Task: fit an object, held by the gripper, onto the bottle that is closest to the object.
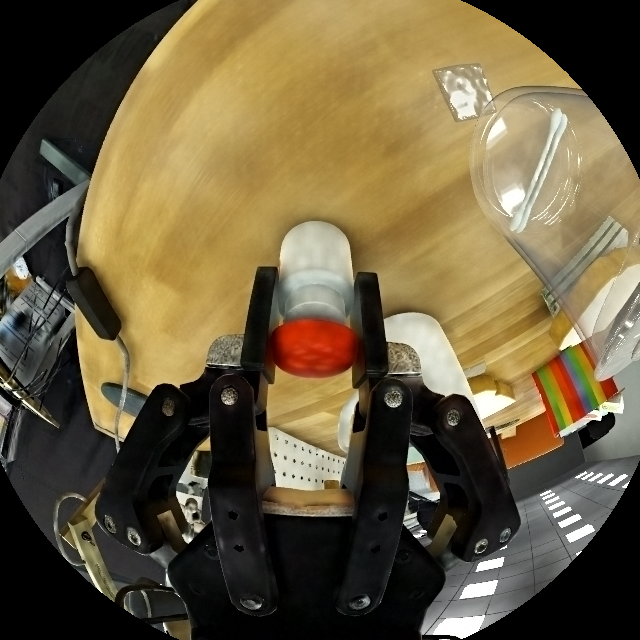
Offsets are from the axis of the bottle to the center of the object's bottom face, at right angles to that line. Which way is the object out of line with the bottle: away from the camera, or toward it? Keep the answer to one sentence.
It is out of line away from the camera.

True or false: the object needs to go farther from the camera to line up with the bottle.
False

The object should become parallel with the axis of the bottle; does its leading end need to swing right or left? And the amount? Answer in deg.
left, 1 degree

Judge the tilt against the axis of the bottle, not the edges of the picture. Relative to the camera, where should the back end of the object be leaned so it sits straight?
Toward the camera

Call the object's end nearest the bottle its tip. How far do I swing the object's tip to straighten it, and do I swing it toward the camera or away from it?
14°, away from the camera

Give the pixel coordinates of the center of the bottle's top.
(314, 326)

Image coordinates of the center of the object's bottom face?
(314, 339)

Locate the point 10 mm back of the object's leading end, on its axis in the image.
(313, 367)

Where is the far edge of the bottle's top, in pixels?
(314, 345)

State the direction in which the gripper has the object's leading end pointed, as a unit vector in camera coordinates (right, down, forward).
[0.02, -0.87, 0.49]

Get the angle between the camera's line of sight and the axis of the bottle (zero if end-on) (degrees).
48 degrees

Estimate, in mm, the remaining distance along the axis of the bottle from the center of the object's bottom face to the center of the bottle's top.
4 mm

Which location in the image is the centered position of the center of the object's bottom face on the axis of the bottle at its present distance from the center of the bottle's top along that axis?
(314, 335)

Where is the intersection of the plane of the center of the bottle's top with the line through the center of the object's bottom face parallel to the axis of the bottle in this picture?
(314, 331)

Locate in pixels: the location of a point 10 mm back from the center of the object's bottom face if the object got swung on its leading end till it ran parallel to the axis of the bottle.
(313, 364)
